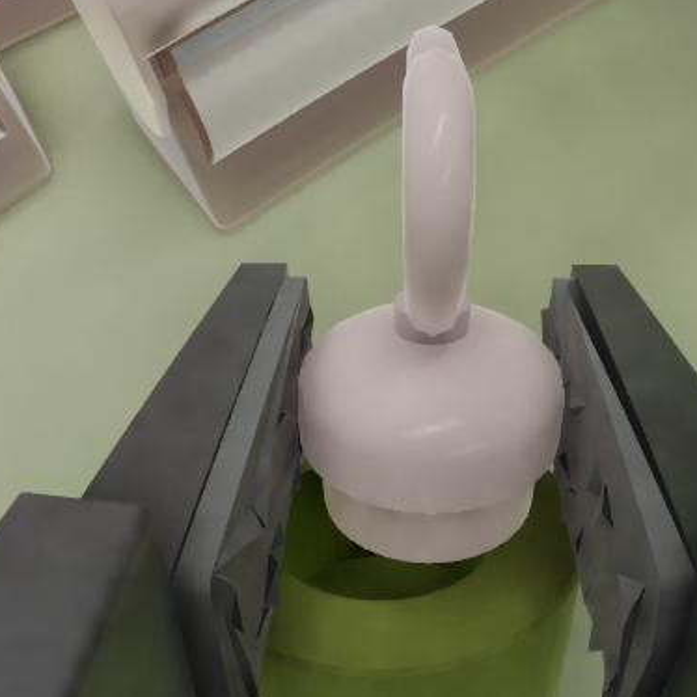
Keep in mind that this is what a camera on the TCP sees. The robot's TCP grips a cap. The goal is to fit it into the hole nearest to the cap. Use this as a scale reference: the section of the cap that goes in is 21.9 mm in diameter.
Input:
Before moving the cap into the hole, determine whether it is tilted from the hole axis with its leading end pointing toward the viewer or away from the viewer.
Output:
away

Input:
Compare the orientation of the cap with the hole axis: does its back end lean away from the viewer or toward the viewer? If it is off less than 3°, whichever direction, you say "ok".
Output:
toward

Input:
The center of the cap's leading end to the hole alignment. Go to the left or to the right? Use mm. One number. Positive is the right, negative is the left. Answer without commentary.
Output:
-4.4

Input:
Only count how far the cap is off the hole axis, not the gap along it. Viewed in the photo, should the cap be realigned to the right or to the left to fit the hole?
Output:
Left

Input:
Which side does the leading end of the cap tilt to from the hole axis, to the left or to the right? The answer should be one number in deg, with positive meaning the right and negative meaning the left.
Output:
0

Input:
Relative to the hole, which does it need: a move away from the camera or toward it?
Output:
away

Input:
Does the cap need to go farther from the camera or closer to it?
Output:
Farther from the camera, by 3.0 mm.
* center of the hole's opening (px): (381, 518)
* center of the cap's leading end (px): (428, 490)
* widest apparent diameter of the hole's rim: 237 px
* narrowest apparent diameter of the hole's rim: 146 px
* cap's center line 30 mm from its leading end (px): (434, 164)
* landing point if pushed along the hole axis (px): (427, 538)
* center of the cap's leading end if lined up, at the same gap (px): (380, 471)
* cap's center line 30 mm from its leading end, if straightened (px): (431, 158)
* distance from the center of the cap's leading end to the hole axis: 5.3 mm
